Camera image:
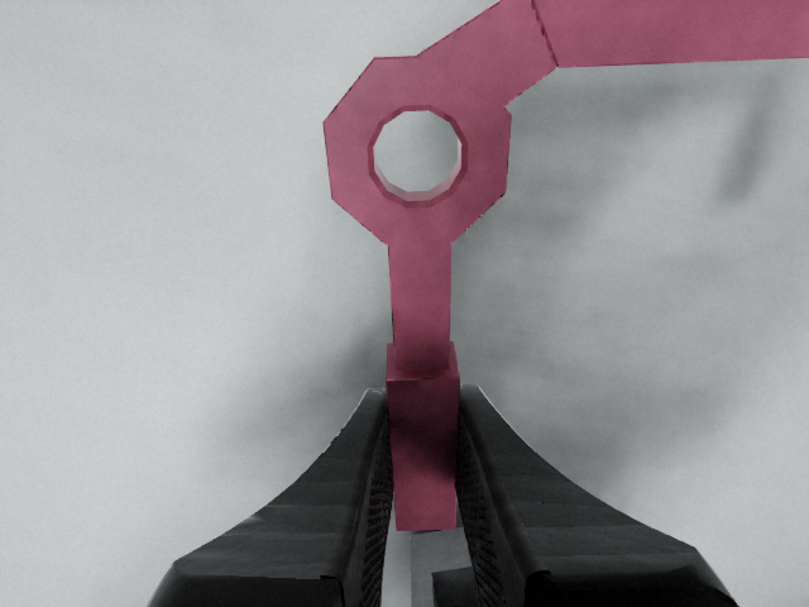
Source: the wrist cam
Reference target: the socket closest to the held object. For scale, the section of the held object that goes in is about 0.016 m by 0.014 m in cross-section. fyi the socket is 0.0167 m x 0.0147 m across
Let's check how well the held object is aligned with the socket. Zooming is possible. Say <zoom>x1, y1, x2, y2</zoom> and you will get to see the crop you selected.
<zoom>260, 157, 710, 607</zoom>
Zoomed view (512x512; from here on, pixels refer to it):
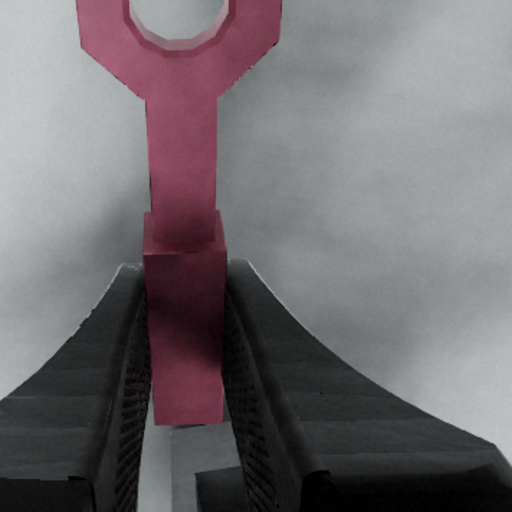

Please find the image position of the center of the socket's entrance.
x=228, y=490

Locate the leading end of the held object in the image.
x=187, y=399

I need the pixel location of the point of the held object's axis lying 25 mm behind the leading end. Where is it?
x=185, y=327

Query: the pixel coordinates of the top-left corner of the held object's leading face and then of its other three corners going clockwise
x=155, y=376, x=216, y=374, x=222, y=424, x=154, y=426

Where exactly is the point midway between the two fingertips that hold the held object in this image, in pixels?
x=184, y=294

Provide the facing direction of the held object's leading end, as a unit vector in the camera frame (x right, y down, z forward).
[0.04, 0.87, 0.50]

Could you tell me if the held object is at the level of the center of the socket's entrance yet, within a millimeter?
no

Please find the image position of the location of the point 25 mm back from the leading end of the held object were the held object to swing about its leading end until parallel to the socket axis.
x=169, y=307

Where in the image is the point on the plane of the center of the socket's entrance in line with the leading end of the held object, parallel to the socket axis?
x=204, y=492

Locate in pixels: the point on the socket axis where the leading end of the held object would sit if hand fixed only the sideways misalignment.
x=211, y=396

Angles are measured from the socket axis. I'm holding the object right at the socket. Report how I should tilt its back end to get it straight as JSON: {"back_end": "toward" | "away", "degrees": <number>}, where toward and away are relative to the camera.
{"back_end": "away", "degrees": 18}

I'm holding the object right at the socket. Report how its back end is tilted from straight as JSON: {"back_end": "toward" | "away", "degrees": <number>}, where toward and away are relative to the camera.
{"back_end": "toward", "degrees": 18}

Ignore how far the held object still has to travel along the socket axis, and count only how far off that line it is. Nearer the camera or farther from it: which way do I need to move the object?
Nearer the camera.

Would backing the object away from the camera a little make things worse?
Yes

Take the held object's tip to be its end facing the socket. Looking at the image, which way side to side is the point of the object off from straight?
Left

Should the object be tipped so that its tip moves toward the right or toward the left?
Its tip should move toward the right.

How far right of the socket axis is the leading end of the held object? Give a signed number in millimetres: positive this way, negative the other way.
-6

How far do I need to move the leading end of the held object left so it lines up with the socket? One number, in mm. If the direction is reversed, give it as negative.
-6

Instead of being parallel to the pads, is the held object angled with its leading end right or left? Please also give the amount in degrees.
0 deg

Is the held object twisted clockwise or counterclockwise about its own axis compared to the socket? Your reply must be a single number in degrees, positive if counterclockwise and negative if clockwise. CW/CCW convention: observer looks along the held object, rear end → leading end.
-2
